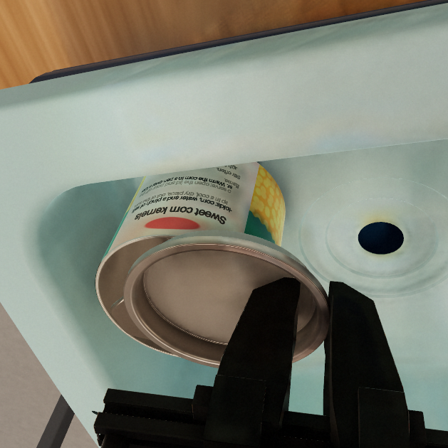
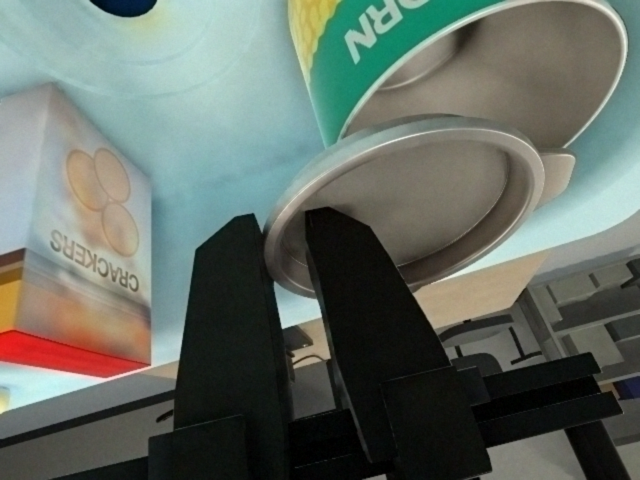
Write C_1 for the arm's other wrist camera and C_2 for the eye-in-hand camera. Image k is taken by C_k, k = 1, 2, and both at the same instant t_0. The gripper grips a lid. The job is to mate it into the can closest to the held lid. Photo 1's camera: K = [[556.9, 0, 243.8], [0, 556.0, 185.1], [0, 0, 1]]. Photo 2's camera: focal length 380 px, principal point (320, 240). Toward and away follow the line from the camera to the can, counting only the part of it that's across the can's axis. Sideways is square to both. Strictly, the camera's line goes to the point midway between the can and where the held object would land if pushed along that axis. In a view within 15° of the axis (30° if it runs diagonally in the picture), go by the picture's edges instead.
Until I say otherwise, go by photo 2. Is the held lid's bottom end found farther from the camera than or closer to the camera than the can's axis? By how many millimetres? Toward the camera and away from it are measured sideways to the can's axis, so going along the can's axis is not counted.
Farther, 4.8 mm
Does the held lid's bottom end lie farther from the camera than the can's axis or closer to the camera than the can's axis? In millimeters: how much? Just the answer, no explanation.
Farther, 4.8 mm
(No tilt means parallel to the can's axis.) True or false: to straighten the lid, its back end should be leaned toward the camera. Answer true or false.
false
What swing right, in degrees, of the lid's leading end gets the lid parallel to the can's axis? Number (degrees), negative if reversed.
+1.4
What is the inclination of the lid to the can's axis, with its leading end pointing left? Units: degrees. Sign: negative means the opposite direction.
+1.4
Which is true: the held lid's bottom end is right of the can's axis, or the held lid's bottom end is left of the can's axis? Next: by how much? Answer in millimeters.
Left, 21.4 mm
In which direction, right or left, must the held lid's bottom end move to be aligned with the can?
Right
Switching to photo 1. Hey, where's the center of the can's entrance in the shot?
(182, 303)
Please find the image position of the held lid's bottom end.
(229, 291)
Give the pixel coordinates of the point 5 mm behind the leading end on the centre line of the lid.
(227, 304)
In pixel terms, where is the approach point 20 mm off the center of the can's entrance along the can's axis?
(166, 352)
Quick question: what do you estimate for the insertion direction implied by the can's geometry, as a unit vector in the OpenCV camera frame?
[0.15, -0.58, 0.80]
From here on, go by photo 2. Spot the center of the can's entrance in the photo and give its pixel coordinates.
(469, 140)
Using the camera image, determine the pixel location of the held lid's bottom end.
(390, 208)
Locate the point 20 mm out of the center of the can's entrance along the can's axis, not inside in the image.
(511, 218)
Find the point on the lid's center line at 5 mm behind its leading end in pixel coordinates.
(396, 225)
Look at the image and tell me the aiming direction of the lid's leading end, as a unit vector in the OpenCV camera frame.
[-0.20, -0.82, 0.54]
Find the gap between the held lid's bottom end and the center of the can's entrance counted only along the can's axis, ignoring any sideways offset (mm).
4.8 mm
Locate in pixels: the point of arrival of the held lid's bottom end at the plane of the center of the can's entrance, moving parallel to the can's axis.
(384, 192)
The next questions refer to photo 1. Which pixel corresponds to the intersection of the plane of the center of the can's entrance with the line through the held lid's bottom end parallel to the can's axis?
(232, 279)
